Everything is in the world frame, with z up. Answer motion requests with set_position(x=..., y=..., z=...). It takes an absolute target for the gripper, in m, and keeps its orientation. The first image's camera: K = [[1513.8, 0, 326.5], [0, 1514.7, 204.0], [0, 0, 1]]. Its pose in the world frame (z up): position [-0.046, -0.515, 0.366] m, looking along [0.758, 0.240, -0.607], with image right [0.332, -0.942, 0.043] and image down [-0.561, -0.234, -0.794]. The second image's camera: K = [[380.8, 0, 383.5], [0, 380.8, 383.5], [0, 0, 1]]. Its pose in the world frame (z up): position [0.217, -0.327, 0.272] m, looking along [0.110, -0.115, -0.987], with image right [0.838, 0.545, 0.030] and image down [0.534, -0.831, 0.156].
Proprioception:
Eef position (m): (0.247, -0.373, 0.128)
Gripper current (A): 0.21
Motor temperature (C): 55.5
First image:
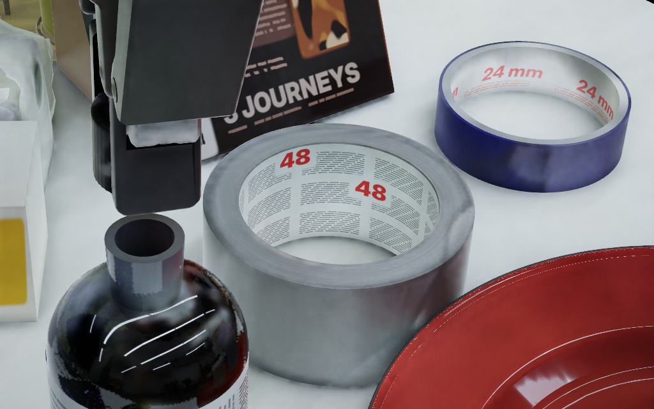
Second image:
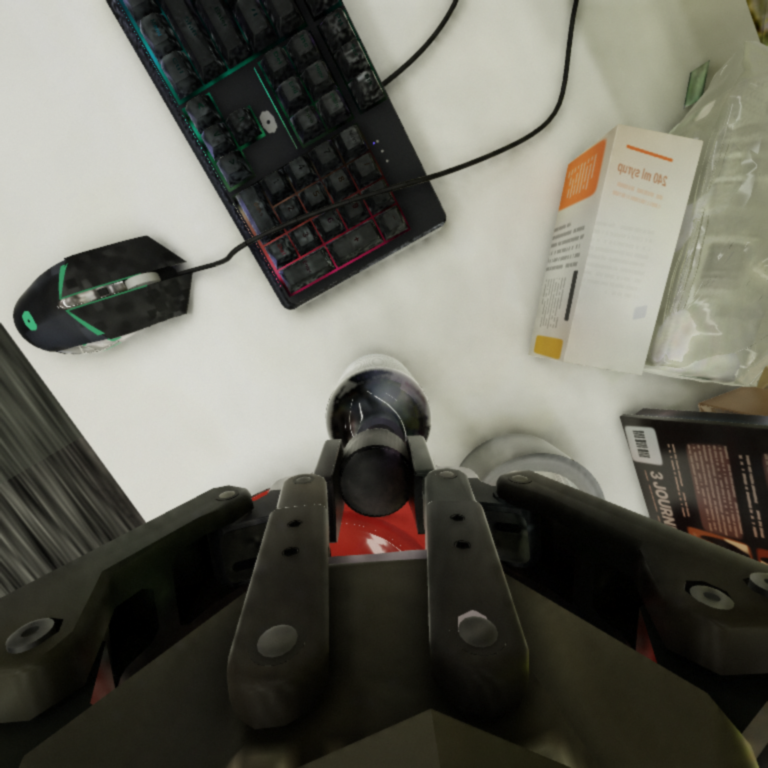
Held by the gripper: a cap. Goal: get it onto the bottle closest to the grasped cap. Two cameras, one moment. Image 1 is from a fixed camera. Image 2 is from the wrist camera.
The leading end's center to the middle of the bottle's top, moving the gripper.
set_position(x=0.248, y=-0.372, z=0.104)
